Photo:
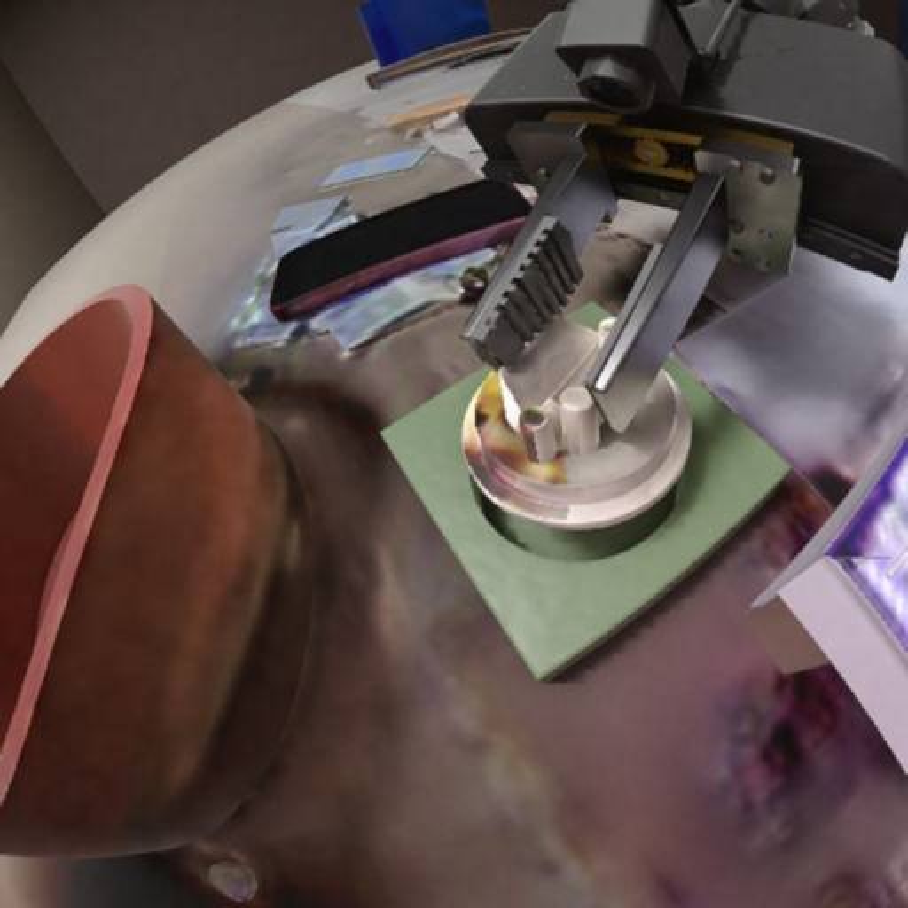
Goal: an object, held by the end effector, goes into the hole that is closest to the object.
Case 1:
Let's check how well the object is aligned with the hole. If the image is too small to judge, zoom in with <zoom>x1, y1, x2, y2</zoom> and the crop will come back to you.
<zoom>340, 310, 730, 700</zoom>
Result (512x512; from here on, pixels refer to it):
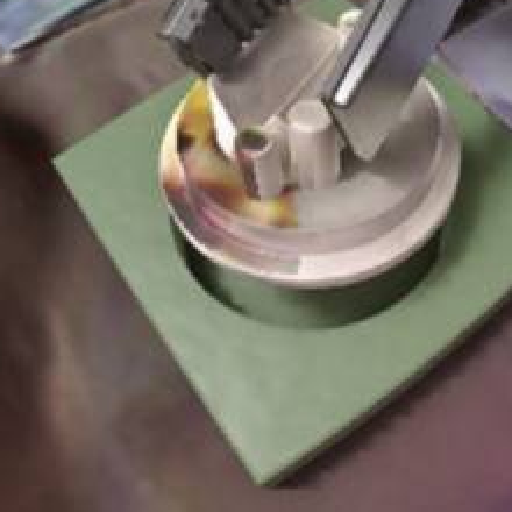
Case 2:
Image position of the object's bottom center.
(309, 153)
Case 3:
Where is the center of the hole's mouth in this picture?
(309, 190)
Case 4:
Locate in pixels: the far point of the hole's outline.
(301, 81)
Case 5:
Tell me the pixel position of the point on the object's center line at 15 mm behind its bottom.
(305, 108)
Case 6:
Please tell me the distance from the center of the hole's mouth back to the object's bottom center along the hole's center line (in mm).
14.5
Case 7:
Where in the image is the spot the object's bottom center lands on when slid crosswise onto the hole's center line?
(307, 157)
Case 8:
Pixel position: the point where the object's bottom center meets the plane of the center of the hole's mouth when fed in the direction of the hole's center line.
(311, 187)
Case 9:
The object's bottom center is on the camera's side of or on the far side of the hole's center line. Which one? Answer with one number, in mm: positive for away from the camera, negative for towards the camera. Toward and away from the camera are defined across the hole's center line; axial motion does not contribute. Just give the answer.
0.9
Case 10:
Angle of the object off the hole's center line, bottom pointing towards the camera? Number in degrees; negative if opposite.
4
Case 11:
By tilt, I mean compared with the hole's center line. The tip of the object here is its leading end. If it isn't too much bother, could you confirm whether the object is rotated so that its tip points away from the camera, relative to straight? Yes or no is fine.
No
